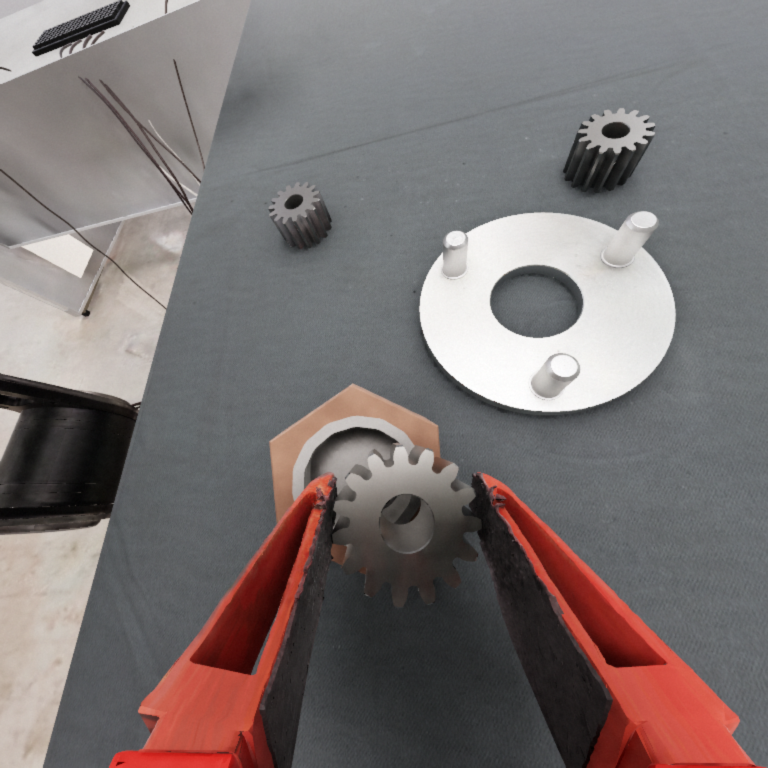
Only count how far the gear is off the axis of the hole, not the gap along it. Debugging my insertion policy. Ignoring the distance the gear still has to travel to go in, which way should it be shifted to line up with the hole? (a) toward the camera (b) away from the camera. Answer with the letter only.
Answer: a
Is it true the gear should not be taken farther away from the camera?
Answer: Yes
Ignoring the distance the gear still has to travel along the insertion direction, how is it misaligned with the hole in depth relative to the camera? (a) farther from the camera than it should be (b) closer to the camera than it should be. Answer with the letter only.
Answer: a
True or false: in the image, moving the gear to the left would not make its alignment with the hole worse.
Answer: True
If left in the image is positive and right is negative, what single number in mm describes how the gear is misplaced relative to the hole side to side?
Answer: -14 mm
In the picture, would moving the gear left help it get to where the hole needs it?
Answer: Yes
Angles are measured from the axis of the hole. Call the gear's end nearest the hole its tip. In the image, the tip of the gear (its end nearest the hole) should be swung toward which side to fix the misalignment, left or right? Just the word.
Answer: left
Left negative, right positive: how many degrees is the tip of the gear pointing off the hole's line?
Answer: 2°
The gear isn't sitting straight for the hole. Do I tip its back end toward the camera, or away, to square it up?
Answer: Away
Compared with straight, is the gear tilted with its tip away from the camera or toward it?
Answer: It's tilted with its tip away from the camera.
